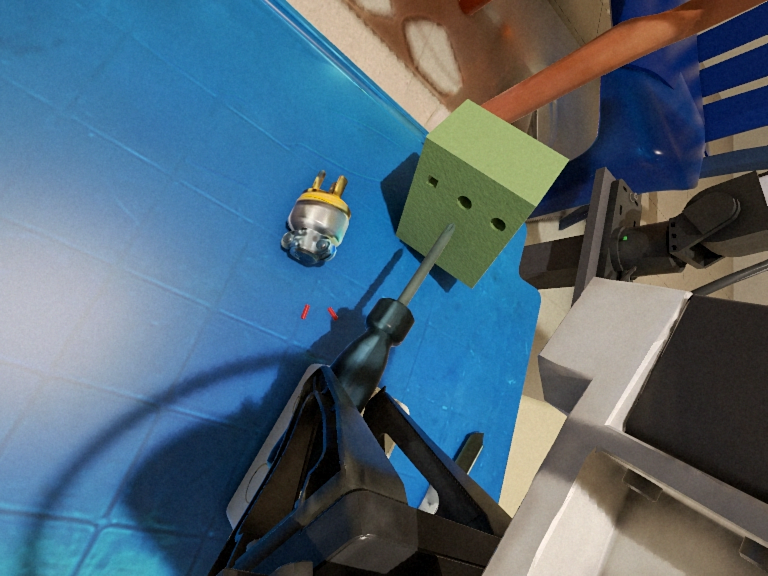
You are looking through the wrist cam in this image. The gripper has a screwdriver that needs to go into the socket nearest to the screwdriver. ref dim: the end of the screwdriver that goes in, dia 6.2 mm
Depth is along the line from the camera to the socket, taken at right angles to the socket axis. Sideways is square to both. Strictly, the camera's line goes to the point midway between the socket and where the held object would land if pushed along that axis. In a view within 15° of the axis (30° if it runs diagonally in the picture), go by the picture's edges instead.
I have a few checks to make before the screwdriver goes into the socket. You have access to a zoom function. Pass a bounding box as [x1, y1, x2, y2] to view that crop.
[380, 170, 480, 270]
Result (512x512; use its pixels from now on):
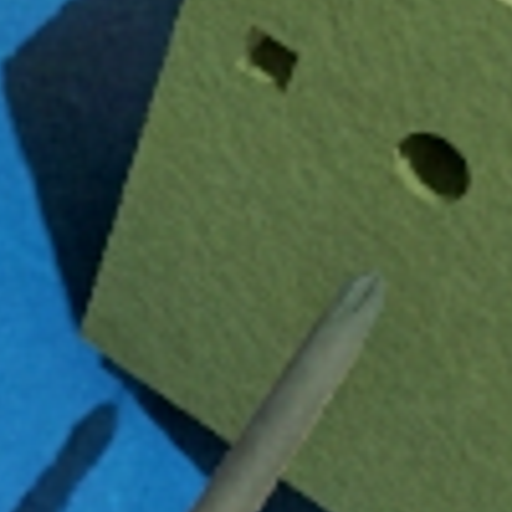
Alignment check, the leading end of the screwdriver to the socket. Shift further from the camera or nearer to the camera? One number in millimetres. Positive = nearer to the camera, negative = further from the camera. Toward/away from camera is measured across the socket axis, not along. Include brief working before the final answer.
Leading end at (378, 274), socket at (432, 168)
Gap along the axis ≈ 16.4 mm
Pushed straight in, it lands at (446, 194)
Its miss has a component of 10.6 px further from the camera
Scale that way ≈ 6.14 px/mm
Offset = 10.6 / 6.14 = 1.7 mm
Answer: 1.7
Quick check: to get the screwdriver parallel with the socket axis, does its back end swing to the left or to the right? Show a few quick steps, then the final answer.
Leading end at (378, 274)
30 mm back along its center line: (263, 449)
If it were straight, that would be at (240, 434)
The difference has a component of 27.1 px to the right
At about 9.17 px/mm, that's 27.1 / 9.17 = 3.0 mm
Its back end leans asin(3.0 / 30) = 6° that way, so its leading end points to the left
Answer: Left
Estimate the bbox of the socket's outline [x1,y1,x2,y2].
[395, 132, 469, 204]
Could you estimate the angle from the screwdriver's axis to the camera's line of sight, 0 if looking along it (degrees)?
48 degrees
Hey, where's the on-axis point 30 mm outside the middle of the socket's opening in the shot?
(302, 317)
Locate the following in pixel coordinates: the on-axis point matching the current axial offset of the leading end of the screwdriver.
(363, 248)
